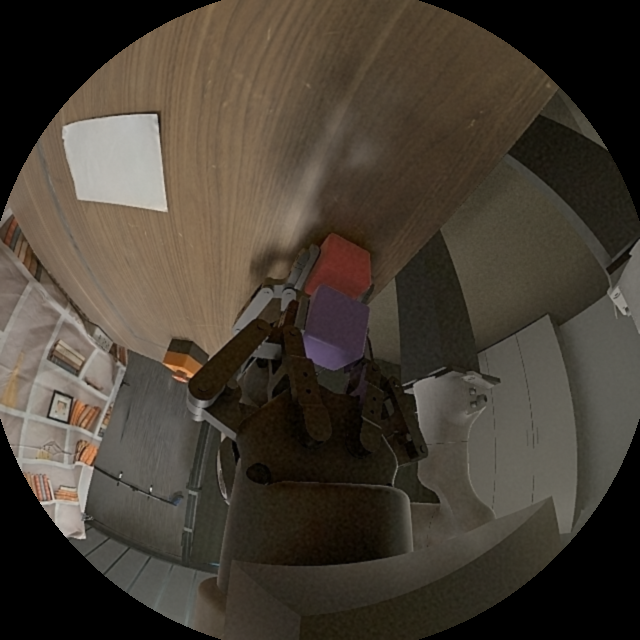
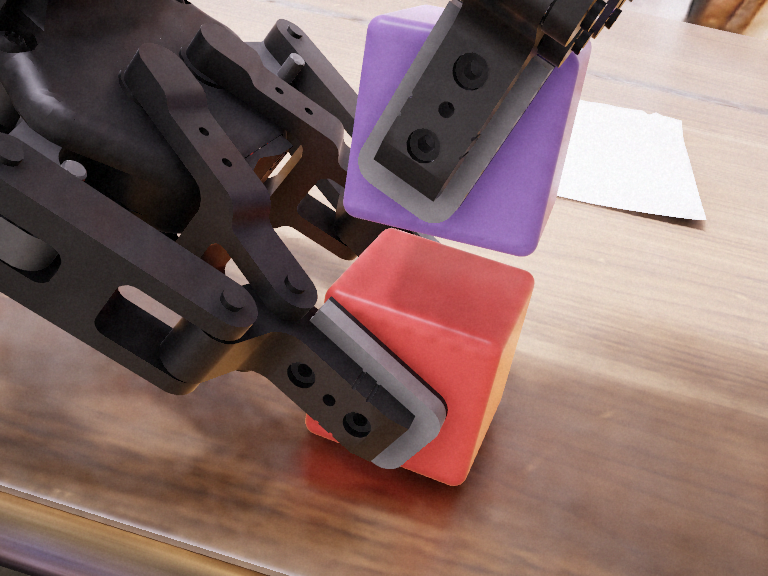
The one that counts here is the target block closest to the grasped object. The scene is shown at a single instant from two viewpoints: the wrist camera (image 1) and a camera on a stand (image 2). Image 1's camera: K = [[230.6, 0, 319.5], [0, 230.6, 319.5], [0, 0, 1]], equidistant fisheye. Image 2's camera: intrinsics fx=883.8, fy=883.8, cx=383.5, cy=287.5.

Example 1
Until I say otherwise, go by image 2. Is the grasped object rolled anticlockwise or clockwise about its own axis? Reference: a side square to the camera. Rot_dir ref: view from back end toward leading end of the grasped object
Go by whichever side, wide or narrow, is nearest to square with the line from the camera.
clockwise
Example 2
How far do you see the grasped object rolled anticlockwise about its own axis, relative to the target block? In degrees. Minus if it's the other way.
+3.0
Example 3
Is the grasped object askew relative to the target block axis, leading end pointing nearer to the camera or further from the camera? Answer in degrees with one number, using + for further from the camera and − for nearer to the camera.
-6.2
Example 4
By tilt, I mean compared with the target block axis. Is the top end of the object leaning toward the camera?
No
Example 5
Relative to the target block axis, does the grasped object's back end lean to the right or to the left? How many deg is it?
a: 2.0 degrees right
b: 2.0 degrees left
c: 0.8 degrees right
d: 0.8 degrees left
b
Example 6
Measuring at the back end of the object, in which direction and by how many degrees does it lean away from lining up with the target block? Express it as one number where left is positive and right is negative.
+2.0°
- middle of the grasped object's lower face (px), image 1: (334,306)
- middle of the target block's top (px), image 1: (336,289)
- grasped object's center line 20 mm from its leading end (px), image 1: (328,328)
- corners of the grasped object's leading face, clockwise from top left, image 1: (321,281), (371,306), (344,327), (301,307)
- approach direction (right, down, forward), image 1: [0.12, -0.84, 0.53]
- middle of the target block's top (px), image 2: (437,278)
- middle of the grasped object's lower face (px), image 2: (453,213)
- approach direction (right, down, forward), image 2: [-0.17, 0.85, 0.49]
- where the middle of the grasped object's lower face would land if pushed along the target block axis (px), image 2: (438,278)
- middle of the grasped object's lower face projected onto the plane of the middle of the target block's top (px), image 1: (336,289)
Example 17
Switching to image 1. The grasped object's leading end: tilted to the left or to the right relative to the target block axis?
right
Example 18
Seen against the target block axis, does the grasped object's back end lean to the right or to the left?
left
